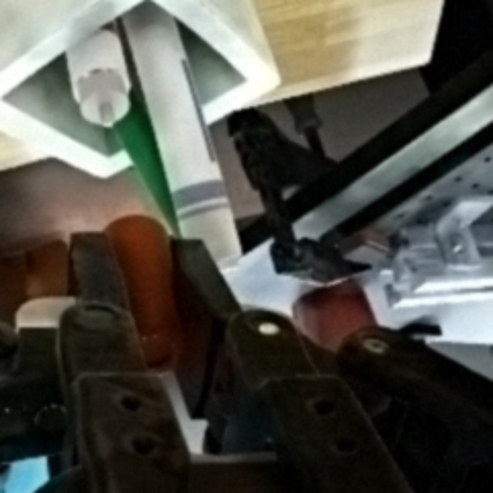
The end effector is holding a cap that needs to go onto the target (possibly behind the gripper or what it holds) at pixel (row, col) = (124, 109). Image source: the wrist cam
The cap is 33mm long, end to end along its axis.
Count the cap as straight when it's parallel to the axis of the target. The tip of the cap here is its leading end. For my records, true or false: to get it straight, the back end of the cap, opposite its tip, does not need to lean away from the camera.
False

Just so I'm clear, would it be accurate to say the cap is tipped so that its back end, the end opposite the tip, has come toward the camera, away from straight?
Yes
